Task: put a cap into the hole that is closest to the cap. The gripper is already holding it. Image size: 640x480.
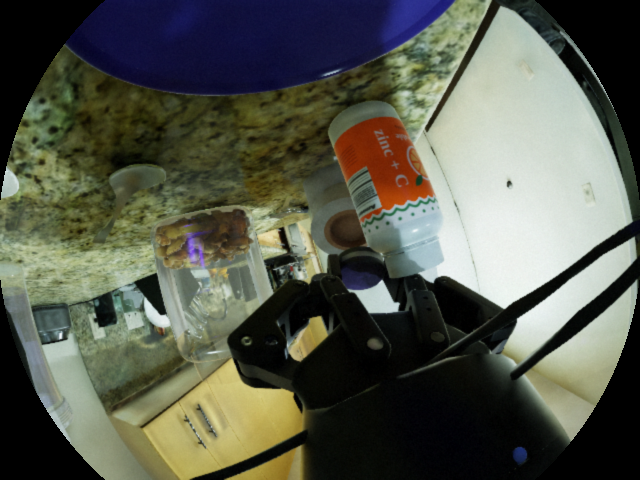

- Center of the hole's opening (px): (351, 231)
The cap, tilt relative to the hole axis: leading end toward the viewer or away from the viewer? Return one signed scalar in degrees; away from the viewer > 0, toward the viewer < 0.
-1
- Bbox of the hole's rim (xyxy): [328, 213, 373, 247]
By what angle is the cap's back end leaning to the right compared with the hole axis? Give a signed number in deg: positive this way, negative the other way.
1
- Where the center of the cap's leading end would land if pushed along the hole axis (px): (356, 236)
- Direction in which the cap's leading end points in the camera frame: [0.02, -0.70, 0.71]
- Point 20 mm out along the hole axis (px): (353, 247)
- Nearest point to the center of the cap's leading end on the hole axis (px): (354, 258)
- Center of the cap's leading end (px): (359, 262)
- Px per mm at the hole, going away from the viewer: 0.8
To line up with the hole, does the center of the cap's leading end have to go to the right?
No
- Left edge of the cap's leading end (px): (334, 265)
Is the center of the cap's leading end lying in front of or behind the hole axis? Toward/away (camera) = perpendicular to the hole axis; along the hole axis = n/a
Behind
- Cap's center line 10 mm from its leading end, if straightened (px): (360, 272)
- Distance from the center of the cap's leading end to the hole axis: 6.9 mm
